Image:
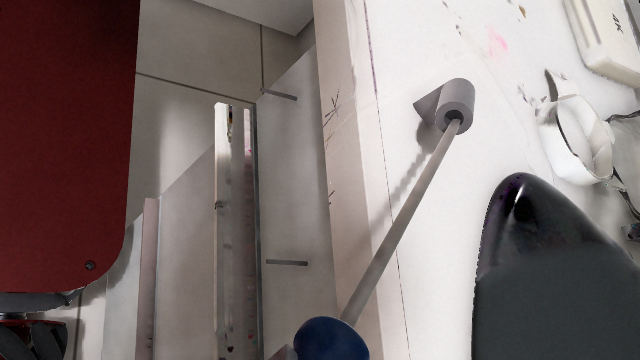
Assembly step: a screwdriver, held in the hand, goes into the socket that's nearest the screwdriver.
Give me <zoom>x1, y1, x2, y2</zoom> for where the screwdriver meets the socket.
<zoom>420, 60, 520, 160</zoom>
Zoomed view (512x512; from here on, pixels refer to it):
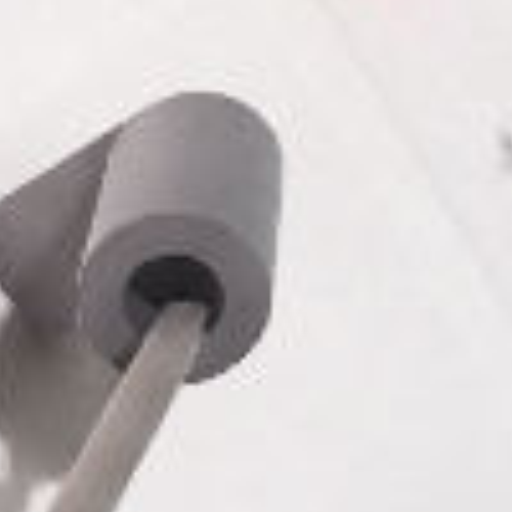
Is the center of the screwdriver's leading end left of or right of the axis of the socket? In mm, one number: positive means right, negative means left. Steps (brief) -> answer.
Leading end at (194, 304), socket at (172, 300)
Gap along the axis ≈ 3.0 mm
Pushed straight in, it lands at (196, 292)
Its miss has a component of 22.4 px right
Scale that way ≈ 10.72 px/mm
Offset = 22.4 / 10.72 = 2.1 mm
Final answer: 2.1
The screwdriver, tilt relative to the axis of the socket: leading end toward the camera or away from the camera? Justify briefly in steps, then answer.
Leading end at (194, 304)
30 mm back along its center line: (117, 445)
If it were straight, that would be at (173, 442)
The difference has a component of 12.9 px away from the camera
At about 10.53 px/mm, that's 12.9 / 10.53 = 1.2 mm
Its back end leans asin(1.2 / 30) = 2° that way, so its leading end points toward the camera
Final answer: toward
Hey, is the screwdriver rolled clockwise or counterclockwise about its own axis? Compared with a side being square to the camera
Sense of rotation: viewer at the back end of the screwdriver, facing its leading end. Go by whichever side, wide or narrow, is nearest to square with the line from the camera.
counterclockwise
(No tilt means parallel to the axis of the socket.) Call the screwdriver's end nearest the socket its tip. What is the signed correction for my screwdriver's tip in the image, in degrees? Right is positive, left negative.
-9°
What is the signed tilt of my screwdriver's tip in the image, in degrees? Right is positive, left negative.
9°
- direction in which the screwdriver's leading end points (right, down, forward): [0.43, -0.50, 0.75]
